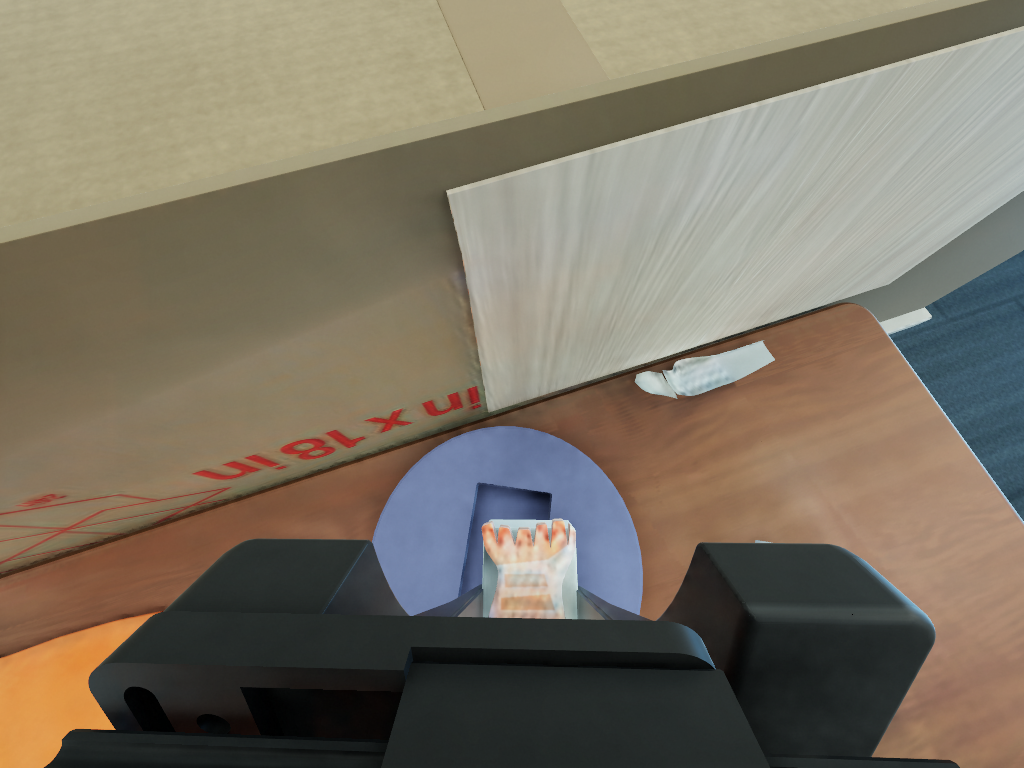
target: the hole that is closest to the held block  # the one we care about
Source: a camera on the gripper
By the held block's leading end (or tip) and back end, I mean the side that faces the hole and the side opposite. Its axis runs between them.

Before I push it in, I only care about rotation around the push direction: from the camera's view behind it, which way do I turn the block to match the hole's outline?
Clockwise
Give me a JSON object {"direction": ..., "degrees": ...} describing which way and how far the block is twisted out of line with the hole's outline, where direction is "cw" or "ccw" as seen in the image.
{"direction": "ccw", "degrees": 8}
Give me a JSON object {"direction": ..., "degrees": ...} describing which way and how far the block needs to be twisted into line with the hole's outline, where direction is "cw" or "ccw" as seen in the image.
{"direction": "cw", "degrees": 8}
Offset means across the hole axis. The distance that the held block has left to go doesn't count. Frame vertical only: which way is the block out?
Toward the bottom
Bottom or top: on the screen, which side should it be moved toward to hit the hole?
top
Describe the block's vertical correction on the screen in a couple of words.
Move it up
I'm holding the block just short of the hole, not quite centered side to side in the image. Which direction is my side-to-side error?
Rightward.
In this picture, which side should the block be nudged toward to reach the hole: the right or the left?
It should be nudged toward the left.
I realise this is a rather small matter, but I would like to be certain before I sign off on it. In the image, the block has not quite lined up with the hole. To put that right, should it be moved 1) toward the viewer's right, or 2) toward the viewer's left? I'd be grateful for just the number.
2
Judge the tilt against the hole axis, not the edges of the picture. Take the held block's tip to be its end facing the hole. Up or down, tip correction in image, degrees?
Down 5°
